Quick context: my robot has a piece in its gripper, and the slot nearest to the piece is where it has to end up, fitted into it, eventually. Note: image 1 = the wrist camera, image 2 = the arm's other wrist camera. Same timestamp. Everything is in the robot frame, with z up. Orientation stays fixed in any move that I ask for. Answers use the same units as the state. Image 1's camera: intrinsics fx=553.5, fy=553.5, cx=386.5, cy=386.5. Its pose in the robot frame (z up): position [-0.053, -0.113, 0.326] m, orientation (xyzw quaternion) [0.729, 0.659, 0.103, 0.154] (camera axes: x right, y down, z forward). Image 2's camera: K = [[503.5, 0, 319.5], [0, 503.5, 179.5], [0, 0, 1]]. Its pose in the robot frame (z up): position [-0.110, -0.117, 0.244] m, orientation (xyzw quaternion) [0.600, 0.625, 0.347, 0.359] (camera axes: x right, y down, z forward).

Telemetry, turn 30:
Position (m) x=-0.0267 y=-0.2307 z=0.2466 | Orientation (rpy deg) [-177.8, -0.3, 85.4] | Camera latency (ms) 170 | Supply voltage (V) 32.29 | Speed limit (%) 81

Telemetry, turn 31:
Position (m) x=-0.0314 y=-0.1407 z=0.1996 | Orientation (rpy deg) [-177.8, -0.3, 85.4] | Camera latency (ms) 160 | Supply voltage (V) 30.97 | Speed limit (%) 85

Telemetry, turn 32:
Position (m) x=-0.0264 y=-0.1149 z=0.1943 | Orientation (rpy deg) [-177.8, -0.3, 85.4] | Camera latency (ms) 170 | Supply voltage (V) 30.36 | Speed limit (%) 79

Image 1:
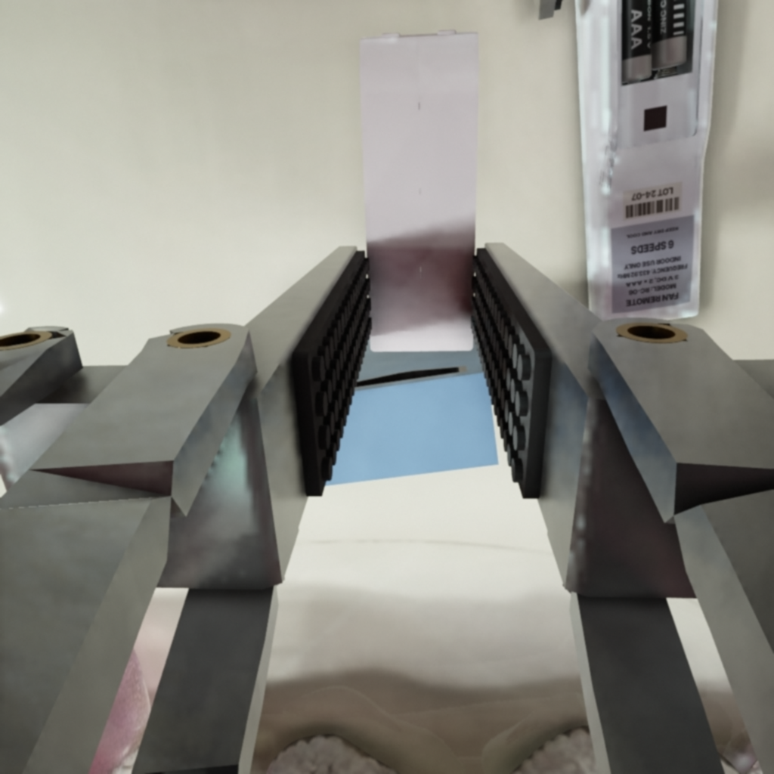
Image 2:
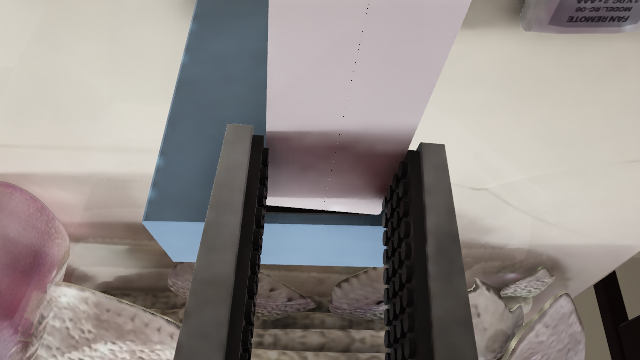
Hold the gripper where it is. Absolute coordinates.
x=-0.0264 y=-0.1149 z=0.1943
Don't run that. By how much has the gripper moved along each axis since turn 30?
x=0.0003 y=0.1158 z=-0.0523
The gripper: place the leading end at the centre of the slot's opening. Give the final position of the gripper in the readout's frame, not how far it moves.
x=-0.0181 y=-0.1197 z=0.1890
